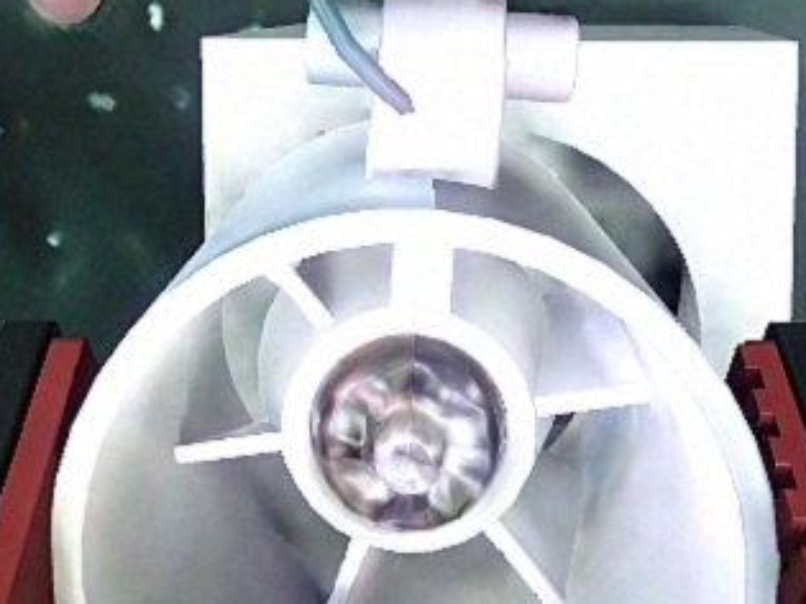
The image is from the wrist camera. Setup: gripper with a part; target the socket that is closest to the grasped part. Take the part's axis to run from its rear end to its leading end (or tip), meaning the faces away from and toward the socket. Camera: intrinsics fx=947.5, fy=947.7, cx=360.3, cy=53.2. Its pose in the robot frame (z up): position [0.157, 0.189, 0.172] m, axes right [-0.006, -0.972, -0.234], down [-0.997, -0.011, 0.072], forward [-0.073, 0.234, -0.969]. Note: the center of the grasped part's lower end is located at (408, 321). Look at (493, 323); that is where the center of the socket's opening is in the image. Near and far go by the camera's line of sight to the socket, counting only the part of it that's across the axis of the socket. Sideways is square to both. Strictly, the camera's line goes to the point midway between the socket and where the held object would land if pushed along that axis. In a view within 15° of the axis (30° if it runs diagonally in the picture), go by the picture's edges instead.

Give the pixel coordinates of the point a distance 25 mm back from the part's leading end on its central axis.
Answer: (408, 402)
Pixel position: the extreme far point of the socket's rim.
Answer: (423, 492)
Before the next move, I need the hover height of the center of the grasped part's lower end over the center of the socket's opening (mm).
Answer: 12.6 mm
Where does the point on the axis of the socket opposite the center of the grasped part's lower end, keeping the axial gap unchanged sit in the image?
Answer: (484, 356)
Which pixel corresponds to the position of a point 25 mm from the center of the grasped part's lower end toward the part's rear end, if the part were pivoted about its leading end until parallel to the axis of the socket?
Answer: (366, 400)
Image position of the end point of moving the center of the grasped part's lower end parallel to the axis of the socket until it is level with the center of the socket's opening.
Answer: (424, 291)
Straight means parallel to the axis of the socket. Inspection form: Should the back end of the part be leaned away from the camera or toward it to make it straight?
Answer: The back end should be leaned 4° away from the camera.
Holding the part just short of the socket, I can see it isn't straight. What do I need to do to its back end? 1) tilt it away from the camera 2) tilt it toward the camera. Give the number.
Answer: 1
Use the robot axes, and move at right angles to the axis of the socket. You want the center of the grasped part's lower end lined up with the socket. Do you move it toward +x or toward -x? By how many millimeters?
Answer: -x, 4.0 mm
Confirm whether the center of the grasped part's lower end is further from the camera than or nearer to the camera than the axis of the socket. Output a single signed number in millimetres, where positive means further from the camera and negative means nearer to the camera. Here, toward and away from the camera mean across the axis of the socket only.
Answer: -0.1
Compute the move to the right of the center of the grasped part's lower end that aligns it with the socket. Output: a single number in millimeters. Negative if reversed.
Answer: 10.9
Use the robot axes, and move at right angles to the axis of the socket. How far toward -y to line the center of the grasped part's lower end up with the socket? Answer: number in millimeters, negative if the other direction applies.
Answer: 10.2
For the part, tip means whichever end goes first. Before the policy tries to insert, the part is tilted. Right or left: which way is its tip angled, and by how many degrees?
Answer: Left, 10 degrees
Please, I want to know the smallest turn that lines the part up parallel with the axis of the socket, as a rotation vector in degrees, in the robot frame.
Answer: [-11, 0, 0]
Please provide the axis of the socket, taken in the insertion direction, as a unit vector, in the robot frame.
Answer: [0.00, 0.00, -1.00]
